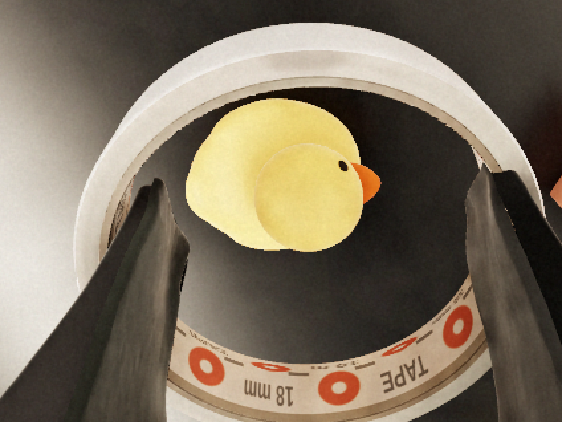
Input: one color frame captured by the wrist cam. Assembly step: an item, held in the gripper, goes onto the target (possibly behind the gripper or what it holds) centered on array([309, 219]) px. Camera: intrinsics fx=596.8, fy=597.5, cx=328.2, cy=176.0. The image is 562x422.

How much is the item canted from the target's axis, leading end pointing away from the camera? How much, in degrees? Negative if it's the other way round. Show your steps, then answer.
If it were straight, the item would be seen about 27° from end-on
It's seen about 32° from end-on
Its rear end leans 32 - 27 = 5° away from the camera, so its leading end points toward the camera
So: -5

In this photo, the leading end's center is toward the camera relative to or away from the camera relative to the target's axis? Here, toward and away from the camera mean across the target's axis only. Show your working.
Leading end at (312, 229), target at (309, 219)
Gap along the axis ≈ 14.2 mm
Pushed straight on, it lands at (310, 203)
Its miss has a component of 16.2 px toward the camera
Scale that way ≈ 3.79 px/mm
Offset = 16.2 / 3.79 = 4.3 mm
So: toward
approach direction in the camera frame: [-0.06, -0.36, 0.93]
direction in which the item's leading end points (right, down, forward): [-0.08, -0.45, 0.89]
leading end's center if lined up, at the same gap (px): (310, 247)
